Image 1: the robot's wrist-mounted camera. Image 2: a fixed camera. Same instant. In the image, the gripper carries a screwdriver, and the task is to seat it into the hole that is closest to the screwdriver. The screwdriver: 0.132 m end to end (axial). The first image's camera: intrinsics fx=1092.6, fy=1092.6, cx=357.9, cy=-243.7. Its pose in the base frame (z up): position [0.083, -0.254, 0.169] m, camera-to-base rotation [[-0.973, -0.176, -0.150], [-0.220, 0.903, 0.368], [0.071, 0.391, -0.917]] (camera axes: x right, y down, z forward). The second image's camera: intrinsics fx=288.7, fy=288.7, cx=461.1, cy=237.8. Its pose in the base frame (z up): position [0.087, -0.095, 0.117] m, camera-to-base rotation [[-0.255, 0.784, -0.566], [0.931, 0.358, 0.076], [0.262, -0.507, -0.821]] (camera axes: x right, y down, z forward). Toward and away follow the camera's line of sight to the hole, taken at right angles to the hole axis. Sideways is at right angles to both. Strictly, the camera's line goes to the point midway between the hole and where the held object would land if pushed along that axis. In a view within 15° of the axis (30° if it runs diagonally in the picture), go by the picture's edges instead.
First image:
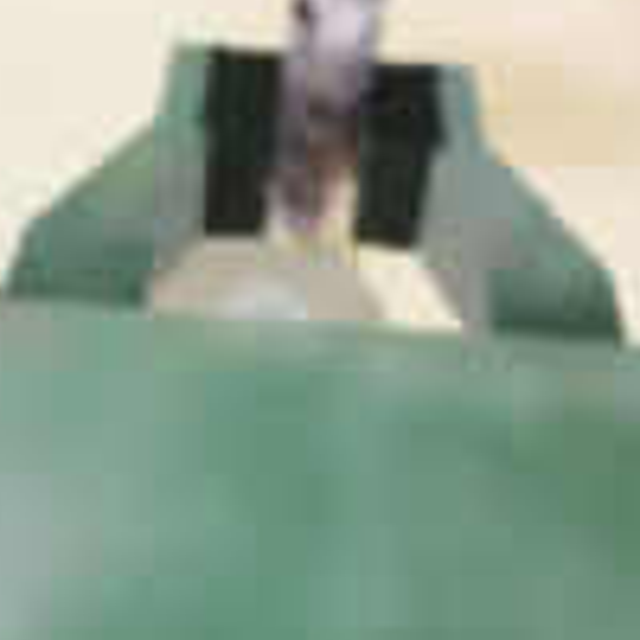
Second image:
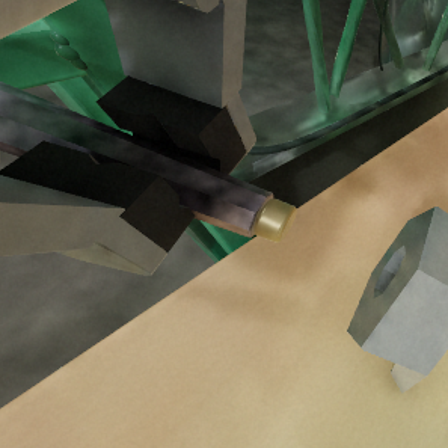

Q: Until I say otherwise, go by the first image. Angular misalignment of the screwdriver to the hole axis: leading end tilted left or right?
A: right

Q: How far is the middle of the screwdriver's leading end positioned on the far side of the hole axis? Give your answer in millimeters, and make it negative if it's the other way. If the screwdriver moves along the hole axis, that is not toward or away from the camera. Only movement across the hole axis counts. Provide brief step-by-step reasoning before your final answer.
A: The first image: leading end at (300, 221), hole at (261, 331)
The second image: leading end at (289, 225), hole at (389, 271)
Let g be the gap along the axis, d the offset away from the first image's camera, and s the offset to the right in the first image
s ≈ -1.5 mm
In the first image it looks 15.2 mm out along the axis: 0.34 g + 0.94 d + 0.01 s = 15.2
In the second image it looks 27.2 mm out along the axis: 0.97 g + 0.23 d + 0.01 s = 27.2
Solving: g = 26.5 mm, d = 6.6 mm
=> +6.6

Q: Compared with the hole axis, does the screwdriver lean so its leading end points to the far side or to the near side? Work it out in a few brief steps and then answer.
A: If it were straight, the screwdriver would be seen about 25° from end-on
It's seen about 29° from end-on
Its back end leans 29 - 25 = 4° to the far side, so its leading end points to the near side
=> near side
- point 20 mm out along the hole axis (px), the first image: (283, 284)
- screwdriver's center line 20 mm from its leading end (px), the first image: (313, 144)
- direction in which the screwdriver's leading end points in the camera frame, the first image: [-0.12, 0.78, 0.61]
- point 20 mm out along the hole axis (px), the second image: (316, 232)
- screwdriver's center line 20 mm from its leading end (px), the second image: (195, 189)
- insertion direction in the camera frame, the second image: [0.78, 0.51, 0.37]
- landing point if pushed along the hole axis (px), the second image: (381, 274)
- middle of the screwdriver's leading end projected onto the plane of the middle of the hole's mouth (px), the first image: (270, 289)
